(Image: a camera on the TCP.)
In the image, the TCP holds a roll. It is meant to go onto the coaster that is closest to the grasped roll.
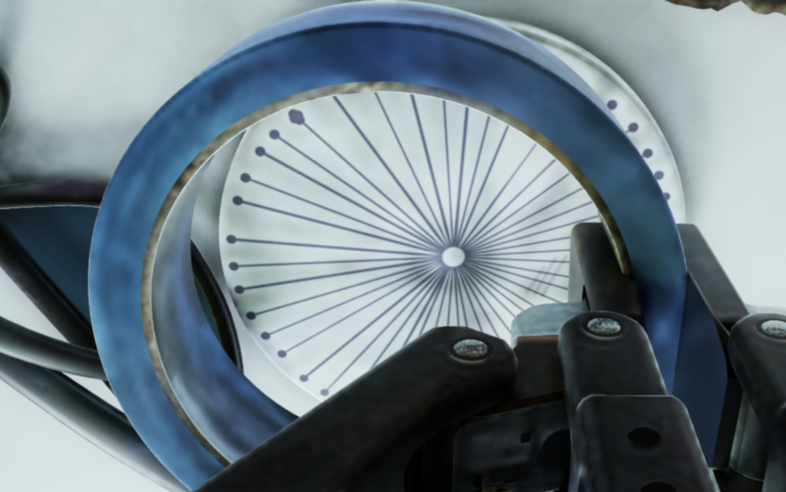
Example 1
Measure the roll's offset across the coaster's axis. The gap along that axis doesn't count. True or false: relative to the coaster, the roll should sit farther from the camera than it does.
True

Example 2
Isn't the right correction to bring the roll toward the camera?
No

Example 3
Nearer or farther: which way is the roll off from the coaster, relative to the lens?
Nearer

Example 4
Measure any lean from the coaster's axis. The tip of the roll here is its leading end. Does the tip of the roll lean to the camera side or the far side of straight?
It leans to the far side, by 8°.

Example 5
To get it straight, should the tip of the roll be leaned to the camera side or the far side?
Lean it 8° to the camera side.

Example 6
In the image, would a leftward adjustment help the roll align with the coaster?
No

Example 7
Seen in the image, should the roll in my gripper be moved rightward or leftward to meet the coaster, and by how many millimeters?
Rightward, 11 mm

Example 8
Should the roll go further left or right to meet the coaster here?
right

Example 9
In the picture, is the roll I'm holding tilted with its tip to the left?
No
